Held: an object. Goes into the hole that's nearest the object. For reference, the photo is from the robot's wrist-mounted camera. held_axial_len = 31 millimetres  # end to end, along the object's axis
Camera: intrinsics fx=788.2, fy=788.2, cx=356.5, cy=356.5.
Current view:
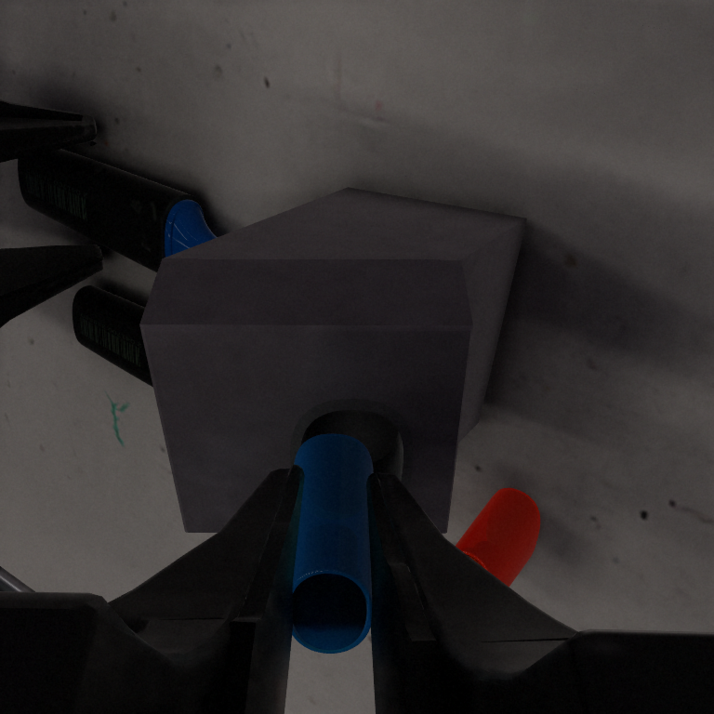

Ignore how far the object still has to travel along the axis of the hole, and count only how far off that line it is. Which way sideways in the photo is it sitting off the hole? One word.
left
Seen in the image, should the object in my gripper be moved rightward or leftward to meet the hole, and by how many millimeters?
Rightward, 4 mm
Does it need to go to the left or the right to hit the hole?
right
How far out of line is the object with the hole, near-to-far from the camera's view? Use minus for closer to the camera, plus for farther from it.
-4 mm
